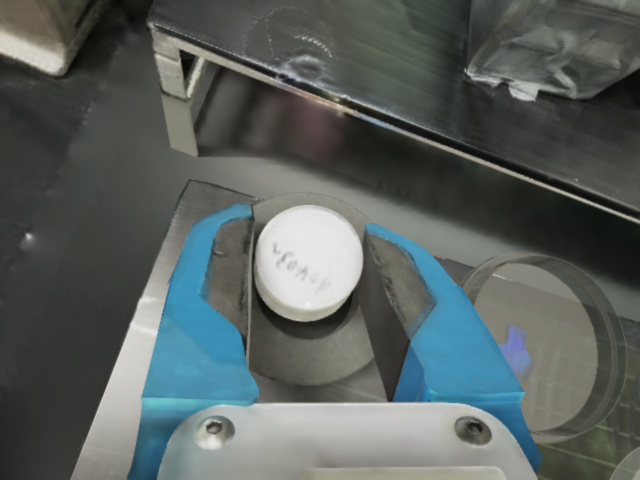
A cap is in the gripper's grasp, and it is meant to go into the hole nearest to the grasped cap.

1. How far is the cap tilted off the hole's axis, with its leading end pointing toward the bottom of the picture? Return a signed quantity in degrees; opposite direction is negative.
1
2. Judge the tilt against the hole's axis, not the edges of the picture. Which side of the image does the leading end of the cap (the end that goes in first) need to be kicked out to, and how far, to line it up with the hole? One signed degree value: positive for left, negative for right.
7°
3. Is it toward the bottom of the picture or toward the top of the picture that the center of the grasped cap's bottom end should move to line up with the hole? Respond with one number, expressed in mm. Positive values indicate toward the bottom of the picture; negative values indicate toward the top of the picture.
3.7
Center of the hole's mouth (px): (309, 283)
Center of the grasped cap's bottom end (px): (304, 270)
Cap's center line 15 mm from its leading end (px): (307, 261)
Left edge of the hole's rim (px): (254, 281)
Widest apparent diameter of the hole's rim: 110 px
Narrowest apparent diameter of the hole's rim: 106 px
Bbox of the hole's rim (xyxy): [254, 231, 362, 339]
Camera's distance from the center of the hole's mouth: 19.9 cm
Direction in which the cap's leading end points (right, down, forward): [-0.10, 0.28, 0.96]
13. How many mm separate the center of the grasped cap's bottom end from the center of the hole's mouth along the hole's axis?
Can't tell exactly when looking along the axis: roughly 5 to 26 mm. A look from the side would help.
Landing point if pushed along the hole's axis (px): (300, 274)
